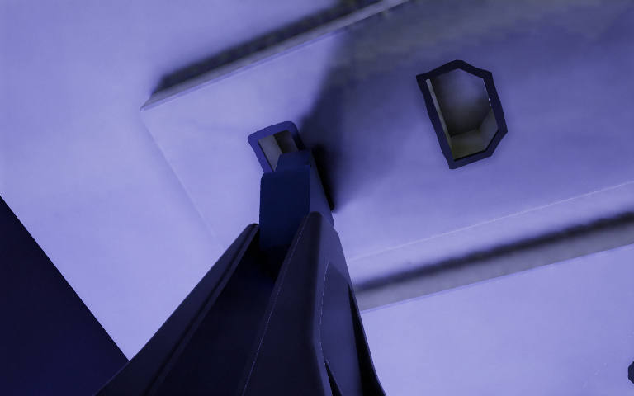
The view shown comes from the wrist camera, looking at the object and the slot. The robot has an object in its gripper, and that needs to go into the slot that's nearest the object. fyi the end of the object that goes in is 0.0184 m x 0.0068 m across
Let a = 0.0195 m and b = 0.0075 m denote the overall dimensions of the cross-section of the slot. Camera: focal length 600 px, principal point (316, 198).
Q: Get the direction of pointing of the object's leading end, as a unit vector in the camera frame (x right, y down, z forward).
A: [0.10, -0.54, 0.84]
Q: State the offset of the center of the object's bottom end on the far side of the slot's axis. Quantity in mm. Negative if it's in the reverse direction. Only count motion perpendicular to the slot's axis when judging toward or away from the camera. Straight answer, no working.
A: +1.3
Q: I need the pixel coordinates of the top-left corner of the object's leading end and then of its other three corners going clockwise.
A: (279, 154), (310, 148), (334, 221), (304, 226)
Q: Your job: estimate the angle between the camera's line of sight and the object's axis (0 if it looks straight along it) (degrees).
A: 33 degrees
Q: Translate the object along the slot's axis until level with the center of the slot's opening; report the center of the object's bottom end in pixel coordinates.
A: (308, 183)
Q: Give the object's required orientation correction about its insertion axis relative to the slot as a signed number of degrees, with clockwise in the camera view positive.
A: -8°
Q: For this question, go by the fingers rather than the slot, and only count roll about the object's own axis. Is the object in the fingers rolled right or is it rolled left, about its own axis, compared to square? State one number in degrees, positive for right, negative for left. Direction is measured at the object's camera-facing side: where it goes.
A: +1
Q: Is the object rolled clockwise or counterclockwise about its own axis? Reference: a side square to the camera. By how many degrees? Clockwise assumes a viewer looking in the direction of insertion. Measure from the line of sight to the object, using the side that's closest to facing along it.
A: Counterclockwise, 27 degrees
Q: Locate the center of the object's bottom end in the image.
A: (307, 189)
